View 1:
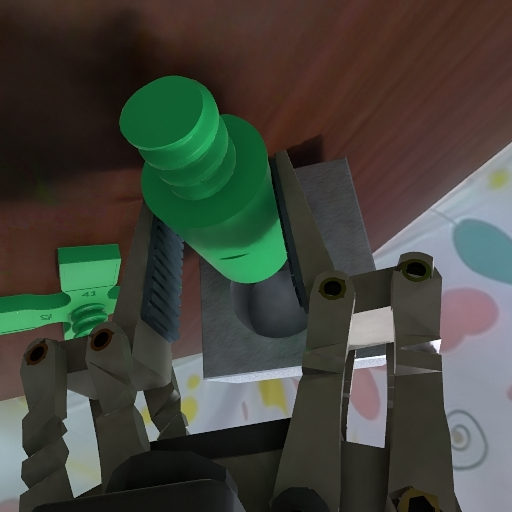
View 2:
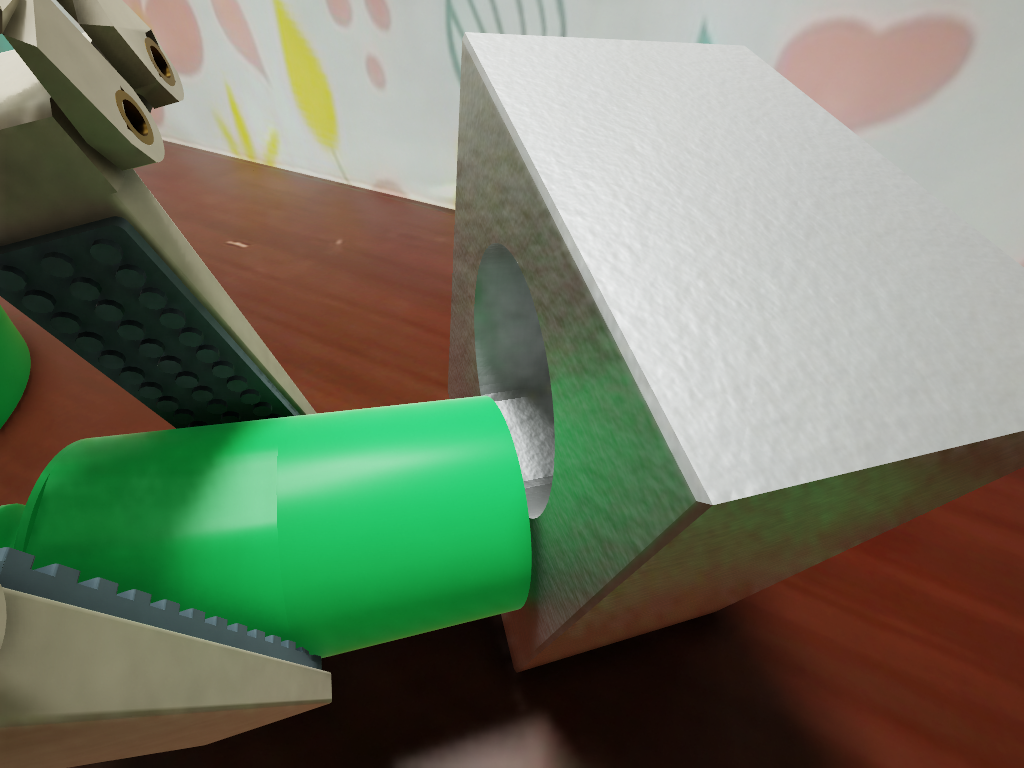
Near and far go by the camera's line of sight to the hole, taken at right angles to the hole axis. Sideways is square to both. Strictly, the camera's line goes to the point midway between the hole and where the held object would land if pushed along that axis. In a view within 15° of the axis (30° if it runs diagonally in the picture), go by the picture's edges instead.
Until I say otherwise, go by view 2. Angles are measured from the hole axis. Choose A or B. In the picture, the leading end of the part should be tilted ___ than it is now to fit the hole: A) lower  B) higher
B
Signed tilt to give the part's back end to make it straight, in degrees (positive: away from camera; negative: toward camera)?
+3°
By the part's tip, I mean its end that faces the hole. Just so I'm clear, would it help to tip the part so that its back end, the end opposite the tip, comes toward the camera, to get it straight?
No
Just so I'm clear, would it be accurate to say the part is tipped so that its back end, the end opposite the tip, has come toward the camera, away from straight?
Yes
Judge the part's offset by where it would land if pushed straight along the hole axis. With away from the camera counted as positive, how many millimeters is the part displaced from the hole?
17.3 mm
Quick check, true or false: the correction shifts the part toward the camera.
True
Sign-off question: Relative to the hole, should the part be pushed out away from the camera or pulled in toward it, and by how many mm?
In toward the camera, 17.3 mm
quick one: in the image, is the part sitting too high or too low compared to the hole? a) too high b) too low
b
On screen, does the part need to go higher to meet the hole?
Yes
